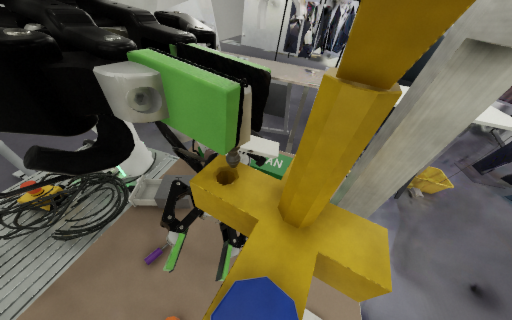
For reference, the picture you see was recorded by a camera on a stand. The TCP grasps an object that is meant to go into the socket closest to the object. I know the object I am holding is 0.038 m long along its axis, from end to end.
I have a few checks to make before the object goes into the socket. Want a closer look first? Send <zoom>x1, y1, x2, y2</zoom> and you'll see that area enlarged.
<zoom>200, 110, 300, 210</zoom>
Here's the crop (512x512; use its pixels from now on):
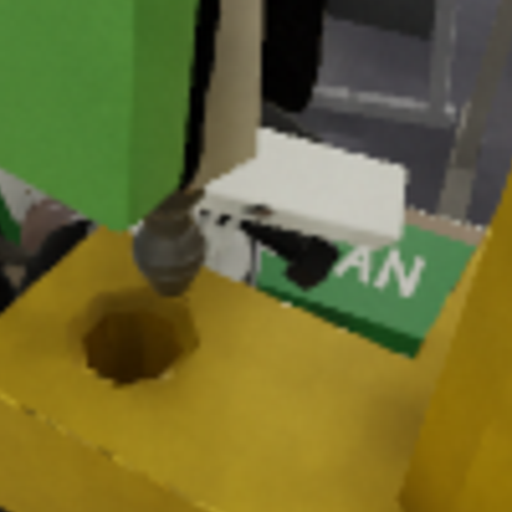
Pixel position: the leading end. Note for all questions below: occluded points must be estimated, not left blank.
(171, 285)
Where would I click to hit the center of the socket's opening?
(132, 334)
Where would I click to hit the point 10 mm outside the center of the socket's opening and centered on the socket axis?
(130, 257)
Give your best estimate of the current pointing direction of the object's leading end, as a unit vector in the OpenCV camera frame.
[-0.05, 0.76, 0.65]
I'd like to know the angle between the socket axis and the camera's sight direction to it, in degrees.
42
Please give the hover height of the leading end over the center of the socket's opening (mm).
1.4
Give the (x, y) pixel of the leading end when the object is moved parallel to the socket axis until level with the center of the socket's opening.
(171, 295)
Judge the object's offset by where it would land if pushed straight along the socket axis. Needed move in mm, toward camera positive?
5.1 mm
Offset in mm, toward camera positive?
-5.1 mm
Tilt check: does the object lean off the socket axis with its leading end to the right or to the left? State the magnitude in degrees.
3° right
